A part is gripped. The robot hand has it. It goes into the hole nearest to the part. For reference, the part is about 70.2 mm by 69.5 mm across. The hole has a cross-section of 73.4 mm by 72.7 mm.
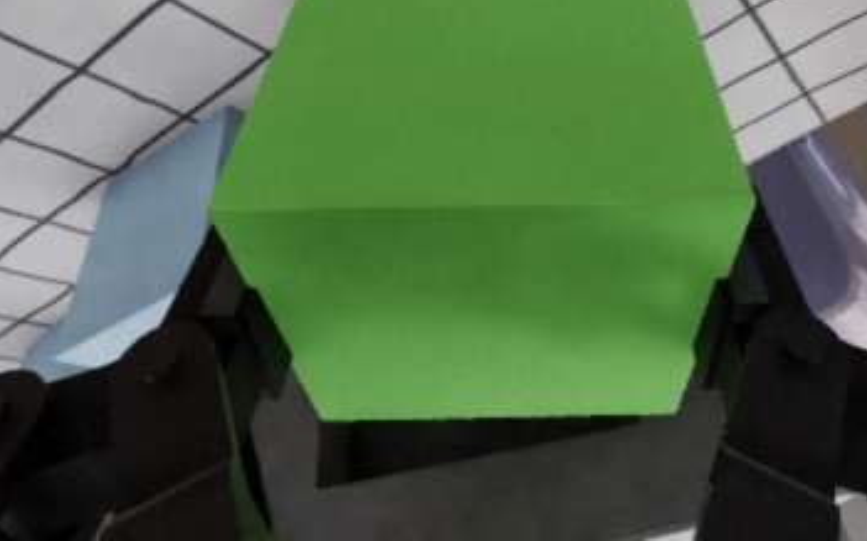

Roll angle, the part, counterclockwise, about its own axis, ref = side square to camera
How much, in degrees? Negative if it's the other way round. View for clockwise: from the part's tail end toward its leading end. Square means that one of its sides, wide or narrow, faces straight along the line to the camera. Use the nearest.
-3

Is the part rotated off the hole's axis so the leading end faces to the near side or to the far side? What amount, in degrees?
6° to the near side

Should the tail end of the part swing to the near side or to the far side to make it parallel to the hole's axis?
near side

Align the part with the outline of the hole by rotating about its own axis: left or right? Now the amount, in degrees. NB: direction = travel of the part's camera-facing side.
9° right

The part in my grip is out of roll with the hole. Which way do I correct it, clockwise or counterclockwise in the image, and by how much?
Counterclockwise, by 9°.

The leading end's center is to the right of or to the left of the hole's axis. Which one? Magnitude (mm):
10.2 mm right

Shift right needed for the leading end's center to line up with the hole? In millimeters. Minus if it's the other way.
-10.2

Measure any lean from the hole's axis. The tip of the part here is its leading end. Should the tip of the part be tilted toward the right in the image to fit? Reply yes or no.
yes

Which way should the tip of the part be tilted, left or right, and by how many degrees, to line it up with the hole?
Right, 2 degrees
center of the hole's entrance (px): [466, 297]
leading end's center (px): [502, 259]
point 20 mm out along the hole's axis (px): [458, 263]
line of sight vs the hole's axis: 23°
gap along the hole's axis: 21.7 mm
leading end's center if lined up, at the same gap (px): [458, 260]
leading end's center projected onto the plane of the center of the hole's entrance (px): [505, 296]
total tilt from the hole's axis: 6°
